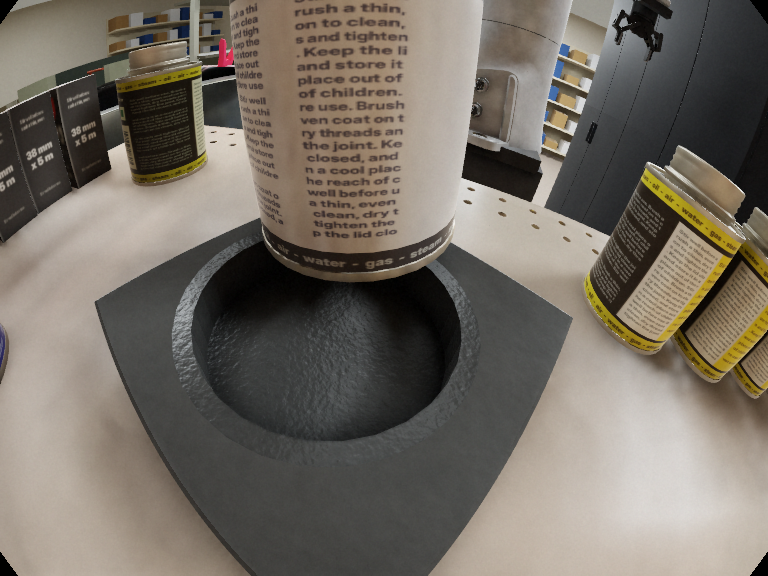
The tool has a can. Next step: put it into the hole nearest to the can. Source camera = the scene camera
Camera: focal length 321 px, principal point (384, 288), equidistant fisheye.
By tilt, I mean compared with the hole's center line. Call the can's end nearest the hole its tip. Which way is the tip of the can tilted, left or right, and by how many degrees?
Right, 7 degrees
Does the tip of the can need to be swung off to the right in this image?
No.
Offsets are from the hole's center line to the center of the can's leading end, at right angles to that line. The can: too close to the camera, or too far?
Too far
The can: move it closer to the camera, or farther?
Closer
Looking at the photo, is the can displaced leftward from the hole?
No
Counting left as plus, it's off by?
-6.9 mm
